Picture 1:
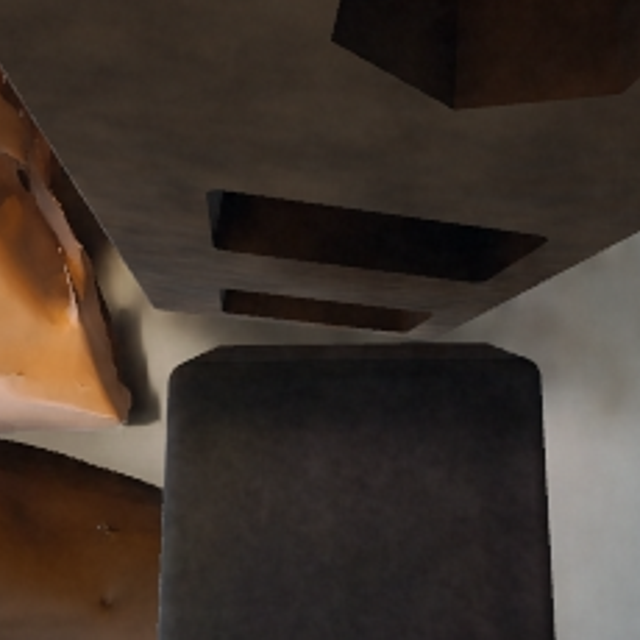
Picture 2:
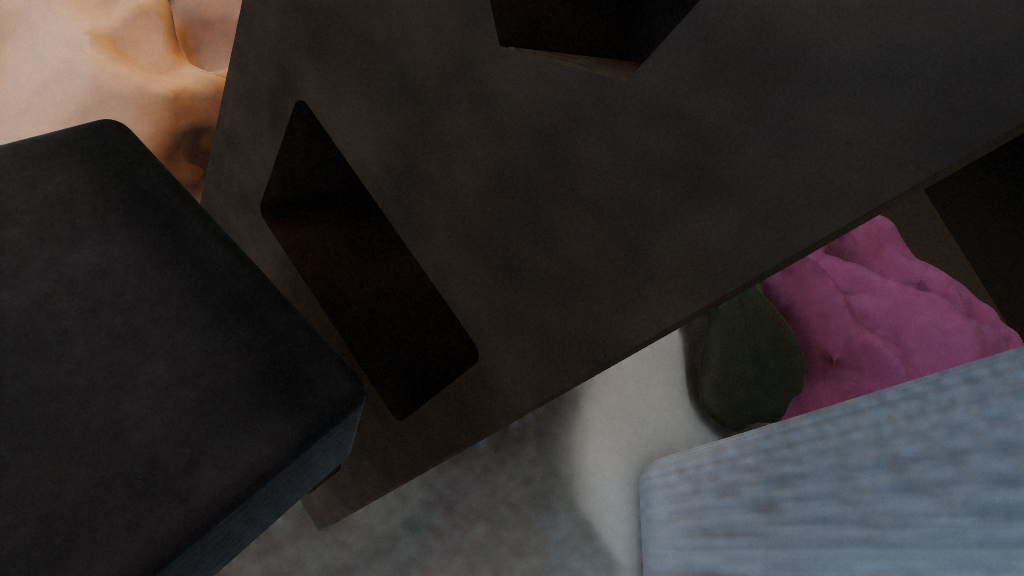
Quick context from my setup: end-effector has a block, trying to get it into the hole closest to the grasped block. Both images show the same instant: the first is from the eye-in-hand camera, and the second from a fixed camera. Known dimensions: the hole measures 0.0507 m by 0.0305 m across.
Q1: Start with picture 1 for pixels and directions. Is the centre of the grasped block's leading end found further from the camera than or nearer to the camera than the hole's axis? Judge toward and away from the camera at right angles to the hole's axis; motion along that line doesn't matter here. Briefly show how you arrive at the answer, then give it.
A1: Picture 1: leading end at (355, 349), hole at (367, 243)
Picture 2: leading end at (252, 298), hole at (352, 272)
Let g be the gap along the axis, d the offset away from picture 1's camera, and s the offset to the right in picture 1
s ≈ -0.4 mm
In picture 1 it looks 16.0 mm out along the axis: 0.95 g + 0.3 d = 16.0
In picture 2 it looks -1.1 mm across the axis (down is positive): 0.53 d + 0.85 s = -1.1
Solving: g = 17.3 mm, d = -1.4 mm
Answer: Nearer
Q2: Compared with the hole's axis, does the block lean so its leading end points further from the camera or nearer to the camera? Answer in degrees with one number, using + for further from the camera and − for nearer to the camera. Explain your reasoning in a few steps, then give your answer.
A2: If it were straight, the block would be seen about 82° from end-on
It's seen about 95° from end-on
Its tail end leans 95 - 82 = 13° further from the camera, so its leading end points nearer to the camera
Answer: -13
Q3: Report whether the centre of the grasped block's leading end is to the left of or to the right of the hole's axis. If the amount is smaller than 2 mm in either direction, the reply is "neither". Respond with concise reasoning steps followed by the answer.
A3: Leading end at (355, 349), hole at (367, 243)
Gap along the axis ≈ 17.3 mm
Pushed straight in, it lands at (365, 240)
Its miss has a component of 2.5 px to the left
Scale that way ≈ 6.15 px/mm
Offset = 2.5 / 6.15 = 0.4 mm
Answer: neither
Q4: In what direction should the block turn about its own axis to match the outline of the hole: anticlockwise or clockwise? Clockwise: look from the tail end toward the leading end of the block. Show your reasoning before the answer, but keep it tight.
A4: Across its leading end, its midline runs from (192, 352) to (514, 346)
Matched to the hole, that would run from (188, 354) to (507, 345)
So it's rolled about 8° anticlockwise
Answer: Clockwise
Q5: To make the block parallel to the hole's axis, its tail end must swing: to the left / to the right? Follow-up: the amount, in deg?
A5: 5° left
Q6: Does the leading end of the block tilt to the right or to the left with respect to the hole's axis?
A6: Left
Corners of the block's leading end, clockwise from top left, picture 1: (166, 362), (211, 344), (492, 340), (542, 355)
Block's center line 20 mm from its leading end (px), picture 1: (356, 489)
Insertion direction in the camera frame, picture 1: [0.08, -0.92, 0.37]
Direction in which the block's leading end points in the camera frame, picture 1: [-0.01, -0.99, 0.15]
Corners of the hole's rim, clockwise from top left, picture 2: (298, 91), (484, 357), (398, 424), (257, 211)
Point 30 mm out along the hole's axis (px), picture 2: (149, 341)
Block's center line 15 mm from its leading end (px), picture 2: (137, 362)
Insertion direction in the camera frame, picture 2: [0.59, -0.31, 0.75]
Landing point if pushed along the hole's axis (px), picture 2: (353, 264)
